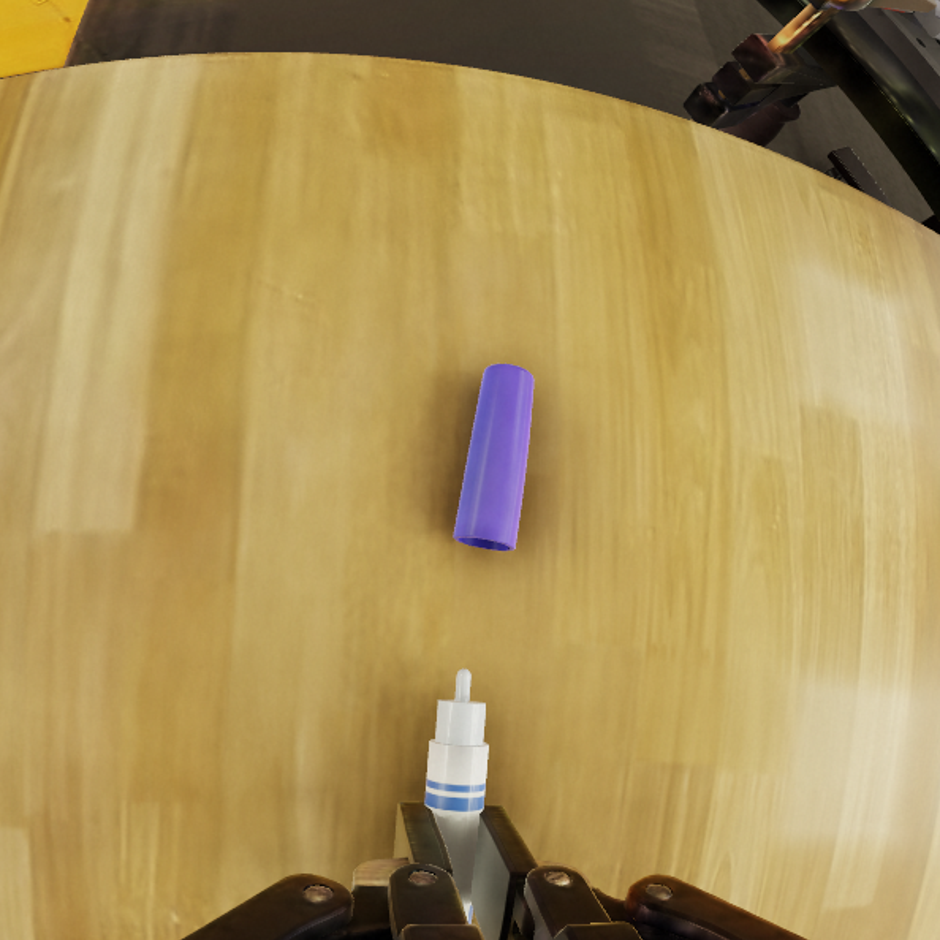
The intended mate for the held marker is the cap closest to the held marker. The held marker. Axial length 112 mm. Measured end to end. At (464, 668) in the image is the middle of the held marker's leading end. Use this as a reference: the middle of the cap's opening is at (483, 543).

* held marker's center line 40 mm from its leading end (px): (451, 836)
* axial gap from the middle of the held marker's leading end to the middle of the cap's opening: 30.2 mm
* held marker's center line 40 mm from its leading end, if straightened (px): (429, 833)
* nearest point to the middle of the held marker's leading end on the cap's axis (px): (461, 667)
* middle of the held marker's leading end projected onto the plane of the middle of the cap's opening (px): (486, 542)
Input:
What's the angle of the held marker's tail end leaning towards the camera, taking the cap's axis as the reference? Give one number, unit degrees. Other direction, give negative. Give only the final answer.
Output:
0
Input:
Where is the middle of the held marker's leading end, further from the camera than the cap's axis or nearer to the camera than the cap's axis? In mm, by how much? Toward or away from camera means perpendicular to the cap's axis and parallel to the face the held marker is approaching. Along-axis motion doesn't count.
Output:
Unclear from this view: somewhere between 6.0 mm nearer and 4.0 mm further. A closer look or another angle would help.
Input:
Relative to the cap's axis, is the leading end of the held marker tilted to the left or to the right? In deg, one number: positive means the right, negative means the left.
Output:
-8
